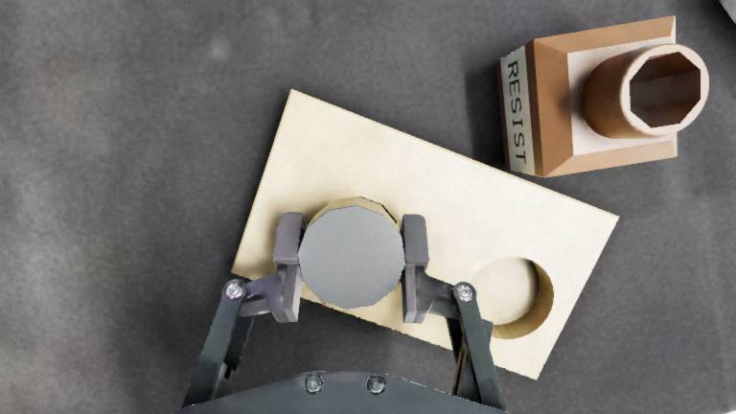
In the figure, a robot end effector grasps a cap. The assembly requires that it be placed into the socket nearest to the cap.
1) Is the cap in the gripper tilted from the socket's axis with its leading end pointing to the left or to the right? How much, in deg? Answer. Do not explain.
0°
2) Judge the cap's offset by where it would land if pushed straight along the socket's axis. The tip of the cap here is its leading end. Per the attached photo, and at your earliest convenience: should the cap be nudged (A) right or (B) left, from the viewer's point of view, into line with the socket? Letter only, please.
A
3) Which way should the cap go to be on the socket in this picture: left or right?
right
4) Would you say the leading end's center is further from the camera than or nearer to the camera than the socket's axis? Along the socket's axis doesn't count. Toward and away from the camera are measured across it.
Nearer
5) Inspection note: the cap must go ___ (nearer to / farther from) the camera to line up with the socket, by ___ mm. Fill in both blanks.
Farther from, 3 mm
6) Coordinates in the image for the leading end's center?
[353, 241]
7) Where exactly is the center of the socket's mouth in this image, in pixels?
[354, 242]
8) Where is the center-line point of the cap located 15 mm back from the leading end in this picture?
[352, 252]
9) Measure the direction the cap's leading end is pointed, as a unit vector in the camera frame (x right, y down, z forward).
[-0.01, -0.16, 0.99]
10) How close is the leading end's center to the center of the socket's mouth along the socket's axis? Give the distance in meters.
0.010 m
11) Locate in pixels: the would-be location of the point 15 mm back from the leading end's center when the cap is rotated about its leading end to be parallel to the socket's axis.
[351, 253]
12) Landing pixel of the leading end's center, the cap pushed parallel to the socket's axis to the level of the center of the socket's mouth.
[354, 235]
